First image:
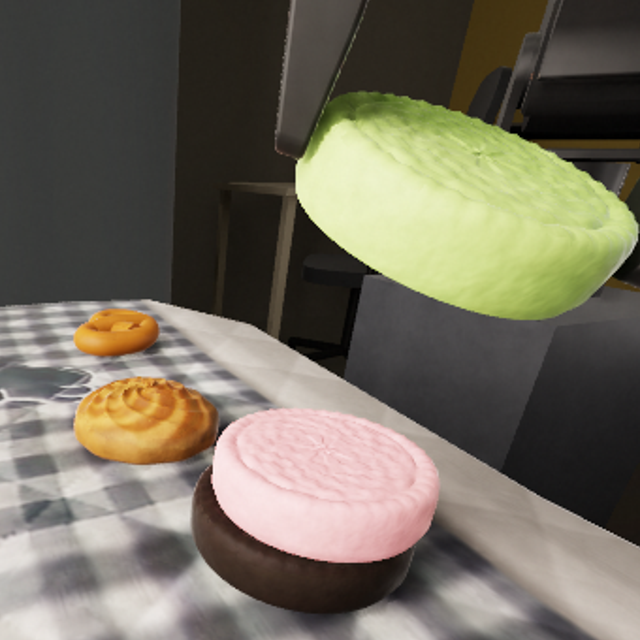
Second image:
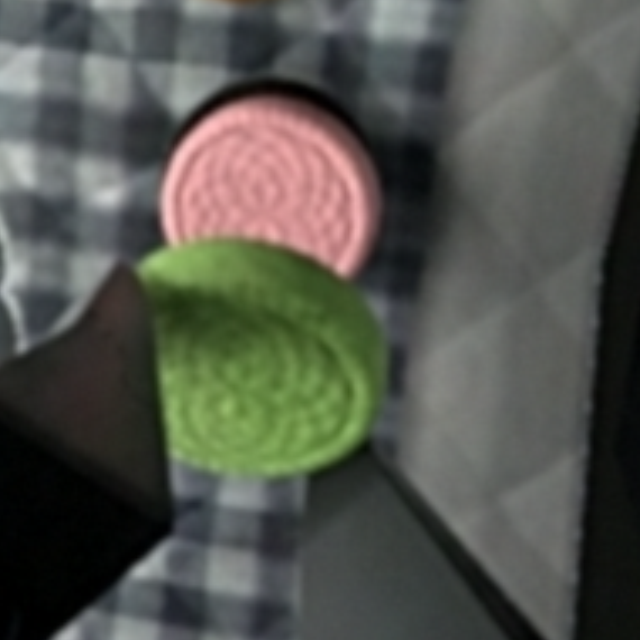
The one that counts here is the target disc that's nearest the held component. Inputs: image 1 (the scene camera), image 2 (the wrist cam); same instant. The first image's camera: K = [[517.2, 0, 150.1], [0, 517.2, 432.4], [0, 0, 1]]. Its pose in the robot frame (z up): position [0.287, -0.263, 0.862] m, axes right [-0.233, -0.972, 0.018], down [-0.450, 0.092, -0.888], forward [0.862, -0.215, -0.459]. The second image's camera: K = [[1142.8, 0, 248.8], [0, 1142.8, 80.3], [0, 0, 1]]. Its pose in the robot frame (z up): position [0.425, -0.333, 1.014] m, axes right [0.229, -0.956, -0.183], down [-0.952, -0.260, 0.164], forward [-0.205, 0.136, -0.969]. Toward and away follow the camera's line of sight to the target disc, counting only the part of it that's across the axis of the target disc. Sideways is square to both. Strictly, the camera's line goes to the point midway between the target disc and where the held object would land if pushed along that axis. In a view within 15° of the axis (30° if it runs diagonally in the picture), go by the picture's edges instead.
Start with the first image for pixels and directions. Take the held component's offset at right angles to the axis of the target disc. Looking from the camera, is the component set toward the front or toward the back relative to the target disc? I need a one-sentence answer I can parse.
It is set toward the front.
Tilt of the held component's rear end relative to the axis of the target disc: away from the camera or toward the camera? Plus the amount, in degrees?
toward, 16°
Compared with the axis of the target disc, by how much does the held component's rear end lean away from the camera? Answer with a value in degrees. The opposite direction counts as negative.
-16
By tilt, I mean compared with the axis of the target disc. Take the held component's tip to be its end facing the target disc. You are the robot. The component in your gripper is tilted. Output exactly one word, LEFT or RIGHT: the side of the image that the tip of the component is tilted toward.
LEFT
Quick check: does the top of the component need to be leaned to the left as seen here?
Yes.
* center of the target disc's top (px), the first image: (324, 448)
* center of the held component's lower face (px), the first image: (430, 228)
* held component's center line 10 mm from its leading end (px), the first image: (479, 155)
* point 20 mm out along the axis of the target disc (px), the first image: (345, 342)
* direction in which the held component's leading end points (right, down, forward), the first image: [-0.22, 0.64, 0.74]
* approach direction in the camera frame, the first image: [-0.02, 0.89, 0.46]
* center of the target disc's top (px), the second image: (266, 214)
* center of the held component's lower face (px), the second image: (247, 337)
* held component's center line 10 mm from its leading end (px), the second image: (236, 389)
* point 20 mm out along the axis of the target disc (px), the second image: (245, 248)
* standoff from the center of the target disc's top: 38.3 mm
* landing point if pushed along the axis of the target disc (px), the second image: (286, 256)
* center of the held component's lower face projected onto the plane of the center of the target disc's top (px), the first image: (372, 463)
